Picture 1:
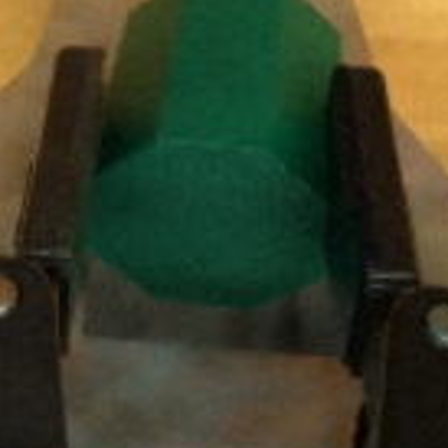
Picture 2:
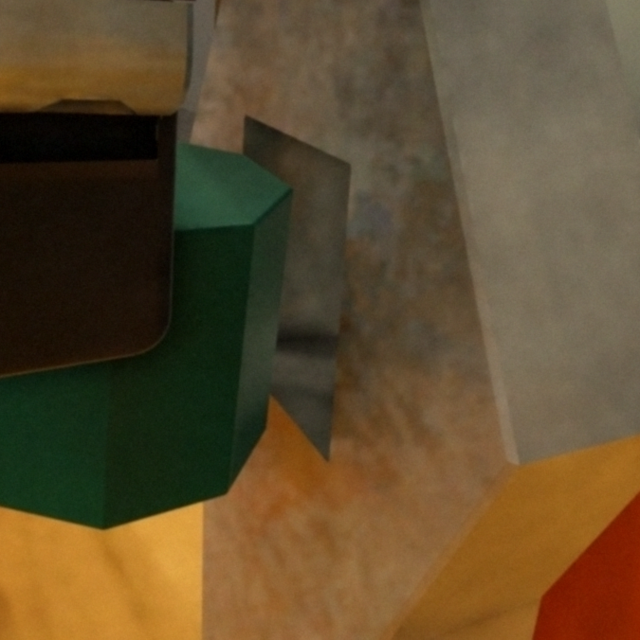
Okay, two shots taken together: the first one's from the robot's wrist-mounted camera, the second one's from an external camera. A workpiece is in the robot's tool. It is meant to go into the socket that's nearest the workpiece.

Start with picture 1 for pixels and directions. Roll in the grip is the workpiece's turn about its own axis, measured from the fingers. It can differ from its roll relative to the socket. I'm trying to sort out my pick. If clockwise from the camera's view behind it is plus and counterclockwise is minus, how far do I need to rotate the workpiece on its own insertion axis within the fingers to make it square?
-6.1°
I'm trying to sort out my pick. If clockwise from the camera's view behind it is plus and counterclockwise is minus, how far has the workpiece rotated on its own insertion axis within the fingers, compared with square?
6.1°
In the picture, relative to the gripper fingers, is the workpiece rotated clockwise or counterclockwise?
It's rotated clockwise.
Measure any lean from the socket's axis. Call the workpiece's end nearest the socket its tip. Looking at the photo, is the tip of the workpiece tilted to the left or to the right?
To the right.
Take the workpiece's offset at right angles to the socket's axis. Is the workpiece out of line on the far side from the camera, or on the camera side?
On the far side from the camera, 2.9 mm.
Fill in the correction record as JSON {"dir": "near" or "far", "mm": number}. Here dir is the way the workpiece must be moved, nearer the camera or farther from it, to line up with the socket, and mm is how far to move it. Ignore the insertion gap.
{"dir": "near", "mm": 2.9}
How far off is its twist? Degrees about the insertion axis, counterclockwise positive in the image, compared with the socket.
-6.4
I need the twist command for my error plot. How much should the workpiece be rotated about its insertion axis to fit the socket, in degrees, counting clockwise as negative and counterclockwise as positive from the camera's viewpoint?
6.4°
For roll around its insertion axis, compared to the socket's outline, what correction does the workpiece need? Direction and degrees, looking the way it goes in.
Counterclockwise 6.4°
